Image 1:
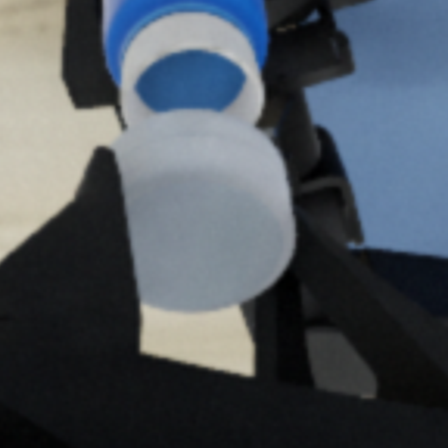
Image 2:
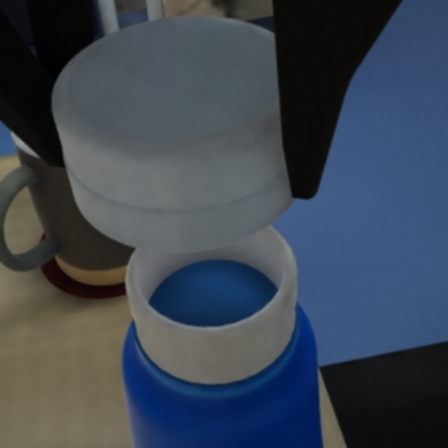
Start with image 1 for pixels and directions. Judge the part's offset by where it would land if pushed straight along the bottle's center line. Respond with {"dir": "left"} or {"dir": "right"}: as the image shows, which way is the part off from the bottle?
{"dir": "left"}

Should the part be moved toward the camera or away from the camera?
toward the camera

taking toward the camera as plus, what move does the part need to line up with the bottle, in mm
+2.2 mm
